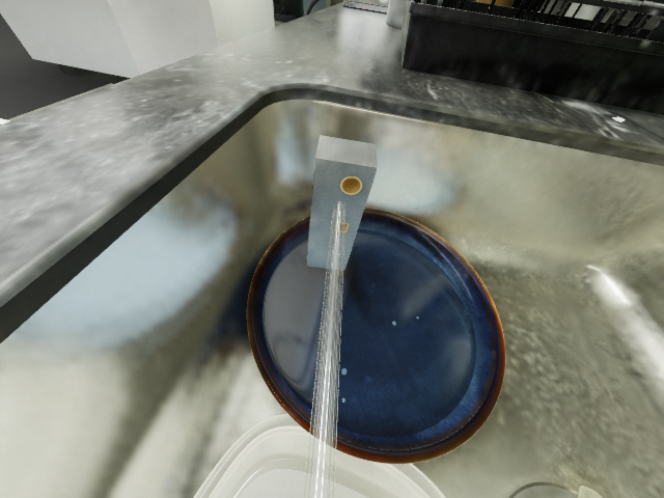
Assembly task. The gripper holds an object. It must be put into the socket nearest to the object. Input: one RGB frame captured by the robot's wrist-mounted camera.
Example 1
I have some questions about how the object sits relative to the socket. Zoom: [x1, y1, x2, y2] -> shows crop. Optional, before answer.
[290, 150, 400, 260]
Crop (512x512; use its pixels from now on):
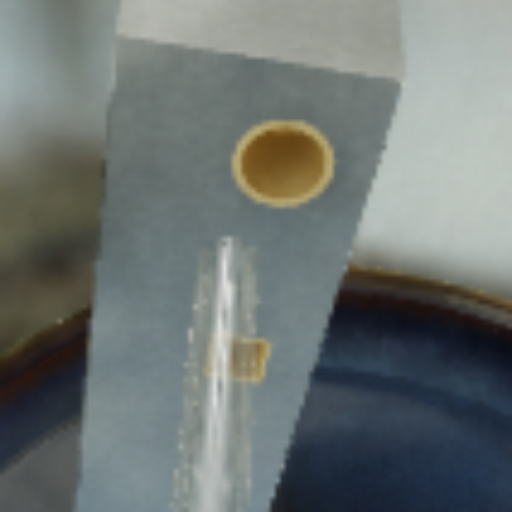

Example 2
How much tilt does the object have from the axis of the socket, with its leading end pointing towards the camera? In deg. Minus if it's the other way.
-4

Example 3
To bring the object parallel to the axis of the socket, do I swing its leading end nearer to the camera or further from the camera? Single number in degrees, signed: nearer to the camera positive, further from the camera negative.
4

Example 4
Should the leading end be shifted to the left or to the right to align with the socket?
right

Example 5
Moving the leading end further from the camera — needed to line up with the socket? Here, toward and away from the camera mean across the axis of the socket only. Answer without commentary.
no
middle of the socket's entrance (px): (283, 164)
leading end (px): (228, 261)
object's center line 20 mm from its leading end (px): (221, 361)
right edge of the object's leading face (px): (258, 262)
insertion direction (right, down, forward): [0.07, -0.77, 0.64]
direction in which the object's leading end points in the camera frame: [0.07, -0.73, 0.68]
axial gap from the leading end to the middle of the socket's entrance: 18 mm
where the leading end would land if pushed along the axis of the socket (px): (234, 179)
